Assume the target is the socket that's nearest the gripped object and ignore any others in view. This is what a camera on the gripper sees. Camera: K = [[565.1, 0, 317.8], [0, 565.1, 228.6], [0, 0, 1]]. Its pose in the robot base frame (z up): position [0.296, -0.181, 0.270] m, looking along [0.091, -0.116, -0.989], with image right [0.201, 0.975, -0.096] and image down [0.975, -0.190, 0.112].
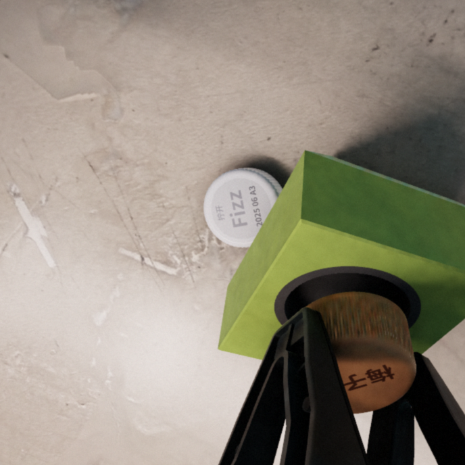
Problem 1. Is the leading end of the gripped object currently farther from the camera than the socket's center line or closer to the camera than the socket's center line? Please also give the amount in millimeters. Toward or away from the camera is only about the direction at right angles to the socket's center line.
1 mm farther

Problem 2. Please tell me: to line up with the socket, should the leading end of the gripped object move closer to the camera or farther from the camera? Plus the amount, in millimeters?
1 mm closer

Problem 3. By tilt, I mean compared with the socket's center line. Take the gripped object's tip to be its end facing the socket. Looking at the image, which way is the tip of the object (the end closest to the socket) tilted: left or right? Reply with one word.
left

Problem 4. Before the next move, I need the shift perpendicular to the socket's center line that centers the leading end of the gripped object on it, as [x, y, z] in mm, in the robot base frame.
[-0.5, -0.3, 0.4]

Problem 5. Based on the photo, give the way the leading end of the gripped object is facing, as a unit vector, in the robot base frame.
[-0.57, -0.01, -0.82]

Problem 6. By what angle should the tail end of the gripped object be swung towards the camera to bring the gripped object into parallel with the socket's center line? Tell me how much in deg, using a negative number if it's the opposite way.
-8

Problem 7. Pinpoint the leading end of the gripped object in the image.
(348, 331)

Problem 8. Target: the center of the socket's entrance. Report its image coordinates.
(347, 310)

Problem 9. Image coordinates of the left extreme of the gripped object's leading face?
(290, 335)

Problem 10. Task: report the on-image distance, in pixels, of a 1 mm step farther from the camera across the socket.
2.1

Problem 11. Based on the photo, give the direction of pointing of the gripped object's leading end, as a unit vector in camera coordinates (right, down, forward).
[-0.05, -0.65, 0.76]

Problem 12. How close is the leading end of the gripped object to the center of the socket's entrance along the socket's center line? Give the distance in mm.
6 mm

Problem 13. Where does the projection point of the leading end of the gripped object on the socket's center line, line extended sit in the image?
(347, 330)

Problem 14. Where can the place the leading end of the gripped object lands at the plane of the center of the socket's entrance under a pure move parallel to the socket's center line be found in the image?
(348, 312)
